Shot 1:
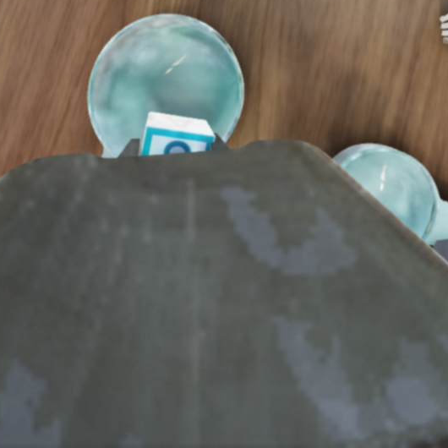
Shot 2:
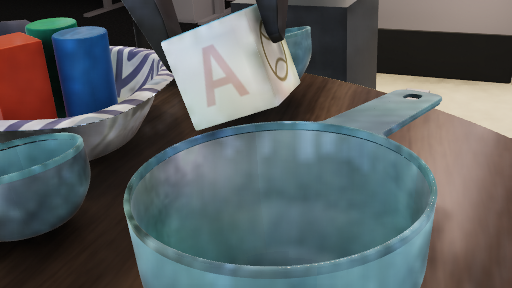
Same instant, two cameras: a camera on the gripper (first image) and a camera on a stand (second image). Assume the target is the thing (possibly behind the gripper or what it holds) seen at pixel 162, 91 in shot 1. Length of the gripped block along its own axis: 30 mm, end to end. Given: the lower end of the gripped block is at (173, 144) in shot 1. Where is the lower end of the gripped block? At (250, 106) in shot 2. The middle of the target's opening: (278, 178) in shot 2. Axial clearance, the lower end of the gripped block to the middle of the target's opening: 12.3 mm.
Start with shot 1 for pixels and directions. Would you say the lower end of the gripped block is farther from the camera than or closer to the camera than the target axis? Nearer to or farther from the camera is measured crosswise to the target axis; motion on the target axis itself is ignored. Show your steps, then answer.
Shot 1: leading end at (173, 144), target at (162, 91)
Shot 2: leading end at (250, 106), target at (278, 178)
Let g be the gap along the axis, d the offset away from shot 1's camera, and s the offset downward in shot 1
s ≈ 28.6 mm
In shot 1 it looks -8.3 mm out along the axis: 0.32 g + 0.92 d - 0.22 s = -8.3
In shot 2 it looks 24.0 mm out along the axis: 0.88 g + 0.03 d + 0.47 s = 24.0
Solving: g = 12.2 mm, d = -6.4 mm
Final answer: Closer
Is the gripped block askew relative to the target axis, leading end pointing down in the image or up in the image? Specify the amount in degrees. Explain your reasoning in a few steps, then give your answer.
Leading end at (173, 144)
10 mm back along its center line: (173, 151)
If it were straight, that would be at (166, 147)
The difference has a component of 4.5 px down in the image
At about 2.19 px/mm, that's 4.5 / 2.19 = 2.1 mm
Its rear end leans asin(2.1 / 10) = 12° that way, so its leading end points up in the image
Final answer: Up, 12 degrees
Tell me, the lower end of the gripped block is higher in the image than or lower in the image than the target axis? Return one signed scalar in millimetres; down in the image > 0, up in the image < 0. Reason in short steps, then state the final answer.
Leading end at (173, 144), target at (162, 91)
Gap along the axis ≈ 12.3 mm
Pushed straight in, it lands at (179, 142)
Its miss has a component of 53.0 px down in the image
Scale that way ≈ 1.85 px/mm
Offset = 53.0 / 1.85 = 28.6 mm
Final answer: 28.6
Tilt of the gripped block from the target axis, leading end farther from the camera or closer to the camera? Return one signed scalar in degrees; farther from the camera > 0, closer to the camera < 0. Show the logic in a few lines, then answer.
Leading end at (173, 144)
10 mm back along its center line: (173, 151)
If it were straight, that would be at (166, 147)
The difference has a component of 5.9 px closer to the camera
At about 2.04 px/mm, that's 5.9 / 2.04 = 2.9 mm
Its rear end leans asin(2.9 / 10) = 17° that way, so its leading end points farther from the camera
Final answer: 17
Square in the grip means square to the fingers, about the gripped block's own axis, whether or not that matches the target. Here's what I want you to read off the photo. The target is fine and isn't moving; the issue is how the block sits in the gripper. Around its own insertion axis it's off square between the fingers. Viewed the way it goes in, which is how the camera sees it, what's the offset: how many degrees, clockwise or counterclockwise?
12 degrees clockwise
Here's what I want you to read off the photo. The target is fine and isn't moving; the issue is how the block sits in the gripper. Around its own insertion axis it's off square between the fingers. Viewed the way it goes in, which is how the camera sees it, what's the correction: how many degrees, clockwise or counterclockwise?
12 degrees counterclockwise
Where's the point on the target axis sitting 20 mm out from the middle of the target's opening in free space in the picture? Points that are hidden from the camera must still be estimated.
(149, 89)
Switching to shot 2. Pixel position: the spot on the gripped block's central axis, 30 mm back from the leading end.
(217, 19)
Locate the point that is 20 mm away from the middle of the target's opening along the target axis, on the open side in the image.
(275, 115)
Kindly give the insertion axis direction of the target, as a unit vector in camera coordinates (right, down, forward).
[0.05, 0.91, 0.42]
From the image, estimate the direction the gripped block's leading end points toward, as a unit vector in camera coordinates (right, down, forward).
[0.35, 0.91, 0.21]
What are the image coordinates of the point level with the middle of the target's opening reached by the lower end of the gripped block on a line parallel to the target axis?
(252, 140)
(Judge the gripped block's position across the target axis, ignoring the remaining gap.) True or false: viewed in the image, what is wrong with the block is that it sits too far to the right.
False
